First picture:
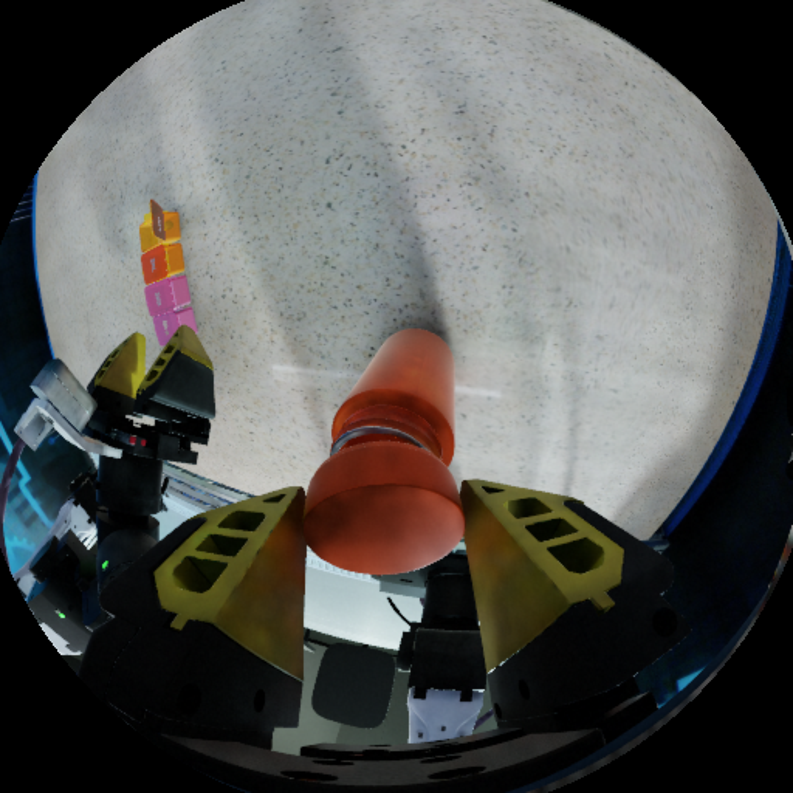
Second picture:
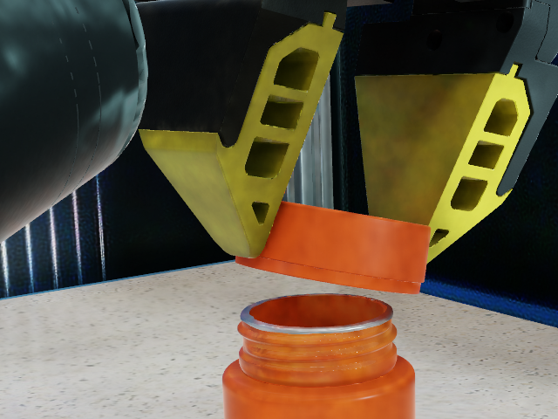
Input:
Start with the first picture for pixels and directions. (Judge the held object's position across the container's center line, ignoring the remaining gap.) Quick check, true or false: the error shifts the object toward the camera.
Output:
False

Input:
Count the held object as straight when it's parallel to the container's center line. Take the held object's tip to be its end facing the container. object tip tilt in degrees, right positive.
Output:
-14.2

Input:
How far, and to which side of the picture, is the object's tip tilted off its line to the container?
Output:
14.2° to the left

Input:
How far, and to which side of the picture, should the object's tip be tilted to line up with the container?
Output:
14.2° to the right

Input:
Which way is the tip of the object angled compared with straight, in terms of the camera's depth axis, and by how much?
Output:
Away from the camera, 3.5°

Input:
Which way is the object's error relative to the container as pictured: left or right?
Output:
Right
